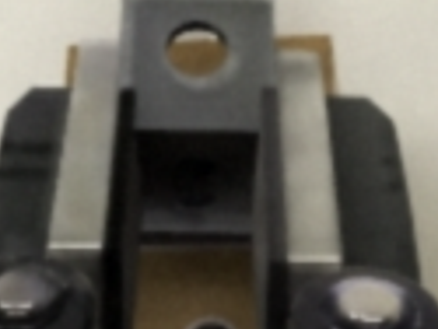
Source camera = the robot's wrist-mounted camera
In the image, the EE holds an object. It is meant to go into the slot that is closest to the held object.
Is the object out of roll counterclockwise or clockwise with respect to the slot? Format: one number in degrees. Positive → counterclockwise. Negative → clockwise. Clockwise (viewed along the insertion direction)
1

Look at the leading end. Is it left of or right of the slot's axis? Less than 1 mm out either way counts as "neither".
left

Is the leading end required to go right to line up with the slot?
yes

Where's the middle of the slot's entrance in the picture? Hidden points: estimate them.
(213, 220)

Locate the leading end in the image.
(196, 219)

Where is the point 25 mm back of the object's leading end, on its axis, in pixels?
(196, 123)

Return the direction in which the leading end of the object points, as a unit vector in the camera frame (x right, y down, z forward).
[0.04, 0.55, 0.83]

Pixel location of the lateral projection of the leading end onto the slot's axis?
(210, 212)

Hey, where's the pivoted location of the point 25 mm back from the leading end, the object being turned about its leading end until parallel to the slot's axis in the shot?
(158, 125)

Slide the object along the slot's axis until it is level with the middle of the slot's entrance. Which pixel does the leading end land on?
(199, 227)

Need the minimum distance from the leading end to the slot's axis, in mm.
1.8 mm
